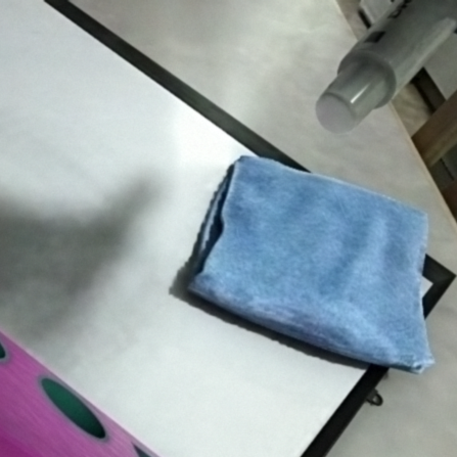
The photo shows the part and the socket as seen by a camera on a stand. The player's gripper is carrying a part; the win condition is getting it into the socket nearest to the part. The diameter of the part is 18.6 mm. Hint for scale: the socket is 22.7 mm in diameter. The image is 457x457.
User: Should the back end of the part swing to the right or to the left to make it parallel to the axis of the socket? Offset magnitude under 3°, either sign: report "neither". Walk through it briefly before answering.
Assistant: Leading end at (333, 116)
30 mm back along its center line: (400, 42)
If it were straight, that would be at (403, 41)
The difference has a component of 1.7 px to the left
At about 3.53 px/mm, that's 1.7 / 3.53 = 0.5 mm
Its back end leans asin(0.5 / 30) = 1° that way, so its leading end points to the right
So: neither
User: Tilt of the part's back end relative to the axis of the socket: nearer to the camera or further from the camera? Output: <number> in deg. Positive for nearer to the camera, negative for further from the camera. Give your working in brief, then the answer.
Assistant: Leading end at (333, 116)
30 mm back along its center line: (400, 42)
If it were straight, that would be at (403, 41)
The difference has a component of 2.6 px further from the camera
At about 3.48 px/mm, that's 2.6 / 3.48 = 0.7 mm
Its back end leans asin(0.7 / 30) = 1° that way, so its leading end points nearer to the camera
So: -1
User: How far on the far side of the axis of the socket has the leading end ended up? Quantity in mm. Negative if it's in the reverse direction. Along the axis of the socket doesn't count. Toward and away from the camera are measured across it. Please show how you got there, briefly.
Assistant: Leading end at (333, 116), socket at (74, 407)
Gap along the axis ≈ 107.7 mm
Pushed straight in, it lands at (66, 400)
Its miss has a component of 0.3 px further from the camera
Scale that way ≈ 0.91 px/mm
Offset = 0.3 / 0.91 = 0.3 mm
So: 0.3
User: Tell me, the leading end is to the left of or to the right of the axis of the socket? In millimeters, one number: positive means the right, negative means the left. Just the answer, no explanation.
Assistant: -2.8
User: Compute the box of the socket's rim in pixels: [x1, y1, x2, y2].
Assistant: [41, 378, 105, 438]
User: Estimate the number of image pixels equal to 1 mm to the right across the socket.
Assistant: 3.7
